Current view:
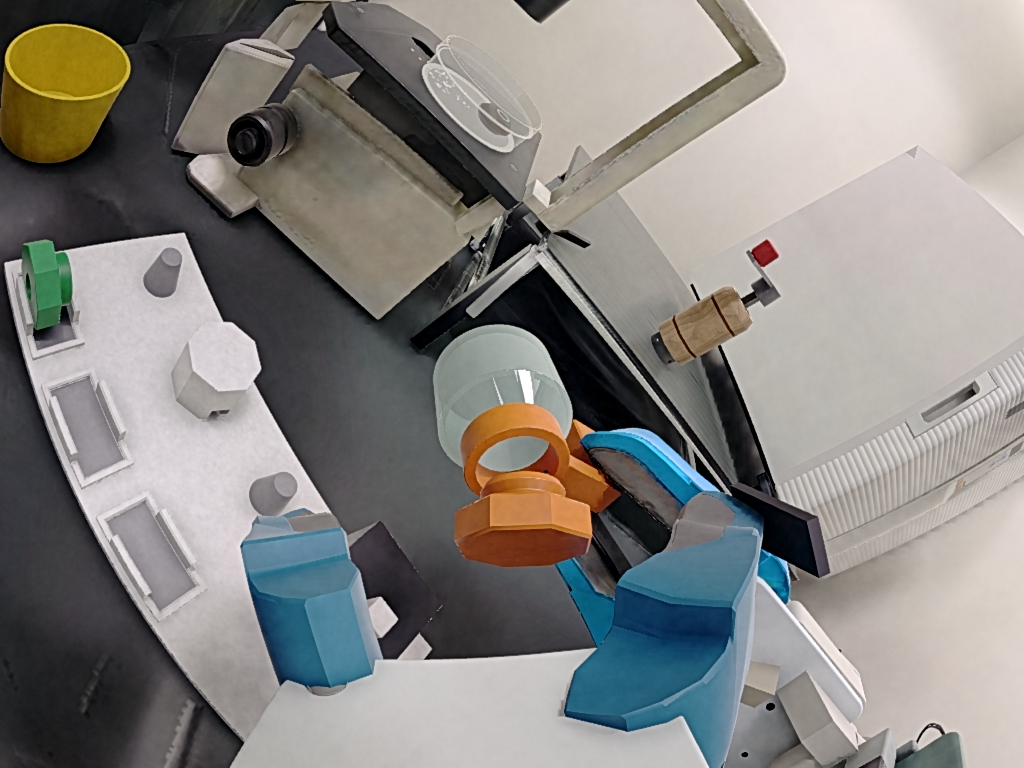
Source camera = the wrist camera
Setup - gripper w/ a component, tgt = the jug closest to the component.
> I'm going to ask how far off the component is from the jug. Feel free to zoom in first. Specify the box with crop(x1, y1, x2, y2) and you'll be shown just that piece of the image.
crop(410, 410, 590, 590)
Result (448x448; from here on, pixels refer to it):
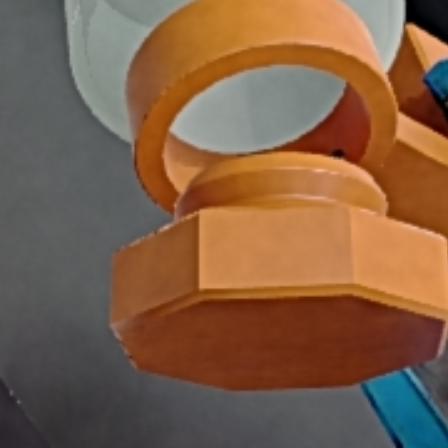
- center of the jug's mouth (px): (268, 145)
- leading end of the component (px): (280, 195)
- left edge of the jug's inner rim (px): (165, 172)
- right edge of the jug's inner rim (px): (371, 116)
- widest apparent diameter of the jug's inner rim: 212 px
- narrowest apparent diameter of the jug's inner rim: 145 px
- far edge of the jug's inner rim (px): (286, 211)
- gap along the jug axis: 10.1 mm
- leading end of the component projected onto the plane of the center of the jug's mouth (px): (266, 145)

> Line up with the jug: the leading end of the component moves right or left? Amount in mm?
right, 0.3 mm

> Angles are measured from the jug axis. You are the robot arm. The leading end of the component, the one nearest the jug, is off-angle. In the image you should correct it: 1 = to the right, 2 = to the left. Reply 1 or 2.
2

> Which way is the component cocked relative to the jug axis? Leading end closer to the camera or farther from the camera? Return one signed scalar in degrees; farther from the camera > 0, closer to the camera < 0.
-15.7

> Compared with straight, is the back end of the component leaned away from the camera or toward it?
Away from the camera
